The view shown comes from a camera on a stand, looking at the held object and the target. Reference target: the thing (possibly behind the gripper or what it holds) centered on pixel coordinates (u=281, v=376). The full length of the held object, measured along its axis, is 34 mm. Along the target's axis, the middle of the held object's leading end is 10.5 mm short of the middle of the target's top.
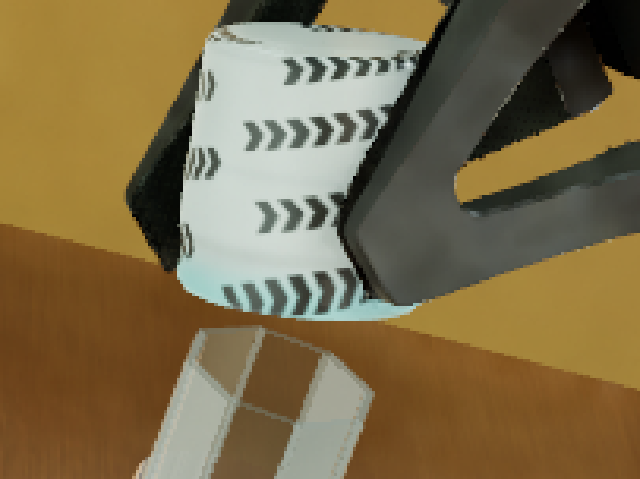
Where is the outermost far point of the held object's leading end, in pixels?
[313, 270]

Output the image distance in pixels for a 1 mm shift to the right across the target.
7.6

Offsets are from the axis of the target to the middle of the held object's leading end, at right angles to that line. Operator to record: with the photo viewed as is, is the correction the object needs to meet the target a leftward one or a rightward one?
Rightward

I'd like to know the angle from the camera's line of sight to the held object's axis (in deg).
78

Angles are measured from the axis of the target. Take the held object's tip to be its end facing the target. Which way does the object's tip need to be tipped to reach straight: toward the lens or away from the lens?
Away from the lens, by 12°.

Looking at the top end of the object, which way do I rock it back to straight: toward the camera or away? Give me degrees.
Toward the camera, 12°

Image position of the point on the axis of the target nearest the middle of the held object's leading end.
[306, 308]

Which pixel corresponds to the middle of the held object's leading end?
[298, 293]

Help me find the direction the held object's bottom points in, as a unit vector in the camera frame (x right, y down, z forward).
[-0.06, 0.96, 0.27]

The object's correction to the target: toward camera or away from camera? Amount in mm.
Toward camera, 3.5 mm.

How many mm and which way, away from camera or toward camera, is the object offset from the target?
3.5 mm away from the camera.

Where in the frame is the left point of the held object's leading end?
[175, 280]

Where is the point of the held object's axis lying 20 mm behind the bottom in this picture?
[314, 145]

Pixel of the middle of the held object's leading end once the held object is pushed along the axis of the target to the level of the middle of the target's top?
[273, 361]

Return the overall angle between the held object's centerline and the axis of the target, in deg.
18
